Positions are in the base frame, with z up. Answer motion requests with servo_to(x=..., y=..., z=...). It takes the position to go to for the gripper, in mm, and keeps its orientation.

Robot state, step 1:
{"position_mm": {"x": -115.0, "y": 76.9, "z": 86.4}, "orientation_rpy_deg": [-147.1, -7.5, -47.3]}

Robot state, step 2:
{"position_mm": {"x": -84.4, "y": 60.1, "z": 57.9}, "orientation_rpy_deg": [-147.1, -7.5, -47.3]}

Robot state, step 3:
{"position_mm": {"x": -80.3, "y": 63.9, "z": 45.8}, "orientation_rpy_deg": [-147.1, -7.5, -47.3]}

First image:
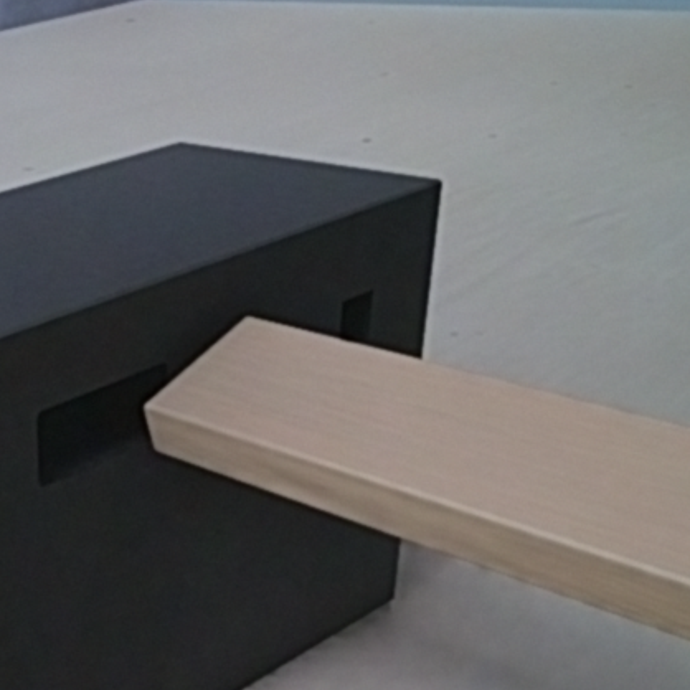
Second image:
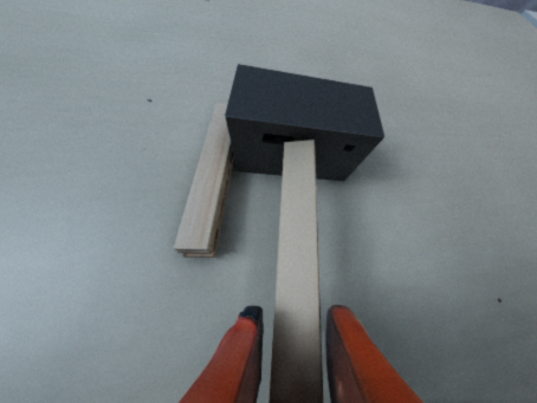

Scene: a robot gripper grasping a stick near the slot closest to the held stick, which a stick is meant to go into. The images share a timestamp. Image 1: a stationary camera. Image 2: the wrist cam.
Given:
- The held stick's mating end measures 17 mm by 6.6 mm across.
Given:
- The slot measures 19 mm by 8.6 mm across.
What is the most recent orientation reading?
[-147.1, -7.5, -47.3]

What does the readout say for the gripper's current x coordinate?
-80.3 mm

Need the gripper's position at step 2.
{"x": -84.4, "y": 60.1, "z": 57.9}
